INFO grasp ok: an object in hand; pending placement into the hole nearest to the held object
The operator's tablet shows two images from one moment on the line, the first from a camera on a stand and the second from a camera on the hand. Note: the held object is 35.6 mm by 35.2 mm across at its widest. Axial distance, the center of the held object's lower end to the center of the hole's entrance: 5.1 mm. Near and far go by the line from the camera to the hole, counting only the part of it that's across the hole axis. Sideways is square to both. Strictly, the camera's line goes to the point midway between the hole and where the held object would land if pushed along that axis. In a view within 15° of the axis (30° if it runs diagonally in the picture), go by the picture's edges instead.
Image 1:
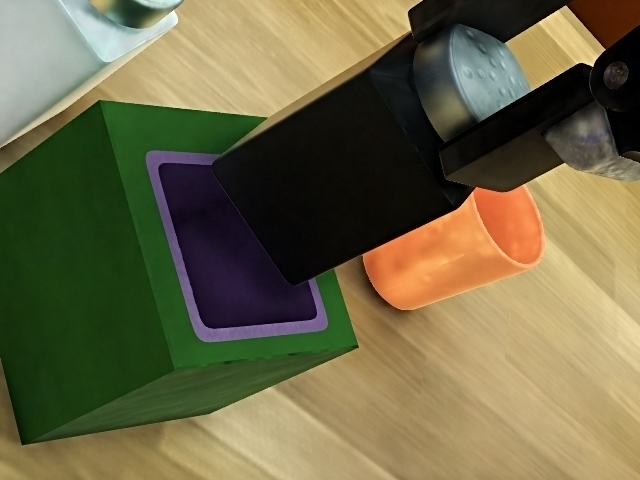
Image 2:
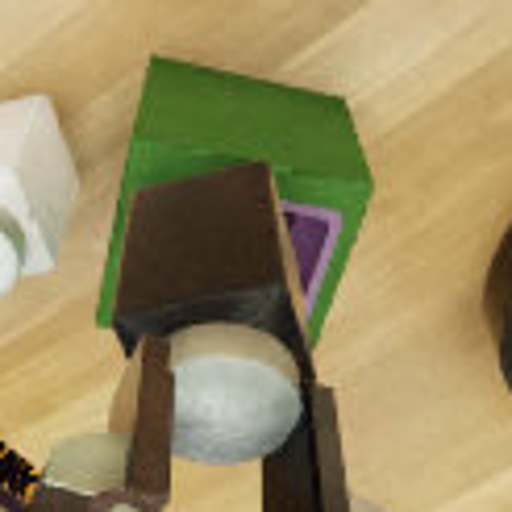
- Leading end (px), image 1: [281, 199]
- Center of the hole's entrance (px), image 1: [240, 243]
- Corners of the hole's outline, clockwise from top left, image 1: [154, 161], [273, 168], [320, 319], [203, 330]
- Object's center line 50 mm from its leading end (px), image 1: [439, 112]
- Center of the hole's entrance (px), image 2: [239, 267]
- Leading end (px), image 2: [215, 230]
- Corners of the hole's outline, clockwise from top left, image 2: [180, 190], [332, 220], [292, 334], [151, 309]
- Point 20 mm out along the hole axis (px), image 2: [241, 313]
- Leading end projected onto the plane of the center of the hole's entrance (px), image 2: [215, 220]
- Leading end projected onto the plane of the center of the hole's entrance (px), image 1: [267, 207]
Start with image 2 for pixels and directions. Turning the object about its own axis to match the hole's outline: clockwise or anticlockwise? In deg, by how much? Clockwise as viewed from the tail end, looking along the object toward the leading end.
Clockwise, 28°
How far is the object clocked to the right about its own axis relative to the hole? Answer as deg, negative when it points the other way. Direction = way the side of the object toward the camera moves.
-28
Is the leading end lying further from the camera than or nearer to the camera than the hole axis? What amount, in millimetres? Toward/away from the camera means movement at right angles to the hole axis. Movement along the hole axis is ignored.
Nearer, 15.3 mm
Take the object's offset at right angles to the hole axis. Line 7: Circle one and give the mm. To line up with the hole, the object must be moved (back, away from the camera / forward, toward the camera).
Back, away from the camera, 15.3 mm
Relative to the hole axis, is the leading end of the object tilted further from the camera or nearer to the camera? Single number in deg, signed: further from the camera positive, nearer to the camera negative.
0
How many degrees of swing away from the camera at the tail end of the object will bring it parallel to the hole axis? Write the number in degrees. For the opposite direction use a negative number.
0
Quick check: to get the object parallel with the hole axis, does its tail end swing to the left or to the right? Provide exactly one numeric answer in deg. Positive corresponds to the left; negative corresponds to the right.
1
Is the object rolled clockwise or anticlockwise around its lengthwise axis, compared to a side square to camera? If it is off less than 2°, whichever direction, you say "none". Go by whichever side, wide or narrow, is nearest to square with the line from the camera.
Anticlockwise
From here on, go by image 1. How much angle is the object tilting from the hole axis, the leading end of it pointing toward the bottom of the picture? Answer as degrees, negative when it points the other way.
-1
